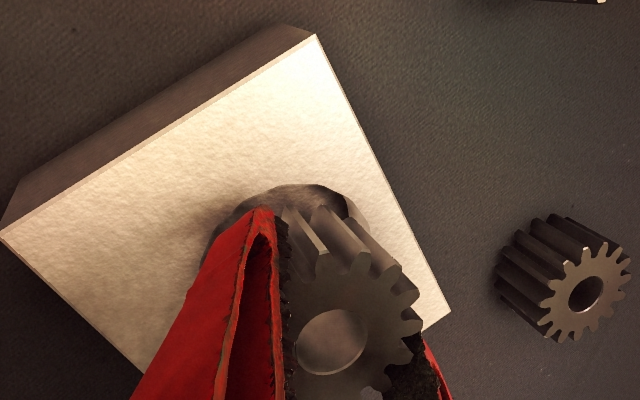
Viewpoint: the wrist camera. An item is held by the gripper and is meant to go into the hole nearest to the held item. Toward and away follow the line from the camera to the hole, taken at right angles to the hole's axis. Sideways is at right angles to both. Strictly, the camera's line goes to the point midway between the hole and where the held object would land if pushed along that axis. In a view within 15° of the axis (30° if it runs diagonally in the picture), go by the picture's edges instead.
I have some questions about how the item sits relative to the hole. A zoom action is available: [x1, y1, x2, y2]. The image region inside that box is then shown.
[140, 60, 480, 400]
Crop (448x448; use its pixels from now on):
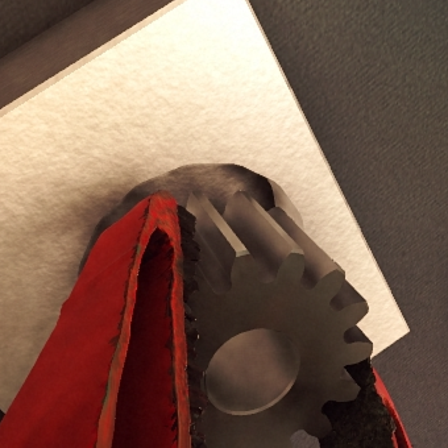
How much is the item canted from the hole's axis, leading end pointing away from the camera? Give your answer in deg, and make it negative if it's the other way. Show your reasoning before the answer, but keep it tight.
Leading end at x=207, y=293
20 mm back along its center line: x=241, y=353
If it were straight, that would be at x=244, y=357
The difference has a component of 4.7 px nearer to the camera
At about 4.64 px/mm, that's 4.7 / 4.64 = 1.0 mm
Its tail end leans asin(1.0 / 20) = 3° that way, so its leading end points further from the camera
=> 3
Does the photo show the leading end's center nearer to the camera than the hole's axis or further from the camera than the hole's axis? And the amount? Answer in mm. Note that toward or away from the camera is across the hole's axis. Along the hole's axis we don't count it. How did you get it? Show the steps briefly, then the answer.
Leading end at x=207, y=293, hole at x=198, y=273
Gap along the axis ≈ 2.5 mm
Pushed straight in, it lands at x=203, y=286
Its miss has a component of 12.9 px further from the camera
Scale that way ≈ 4.29 px/mm
Offset = 12.9 / 4.29 = 3.0 mm
=> further, 3.0 mm
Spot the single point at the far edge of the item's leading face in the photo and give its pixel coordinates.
x=251, y=368
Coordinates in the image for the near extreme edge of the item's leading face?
x=155, y=205
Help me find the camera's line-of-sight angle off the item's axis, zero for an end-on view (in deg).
34°
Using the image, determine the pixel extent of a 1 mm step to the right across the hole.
5.3
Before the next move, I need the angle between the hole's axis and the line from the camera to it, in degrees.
35°
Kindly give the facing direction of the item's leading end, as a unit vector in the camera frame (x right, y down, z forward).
[-0.32, -0.34, 0.88]
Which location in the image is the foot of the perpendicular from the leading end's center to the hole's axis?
x=202, y=280
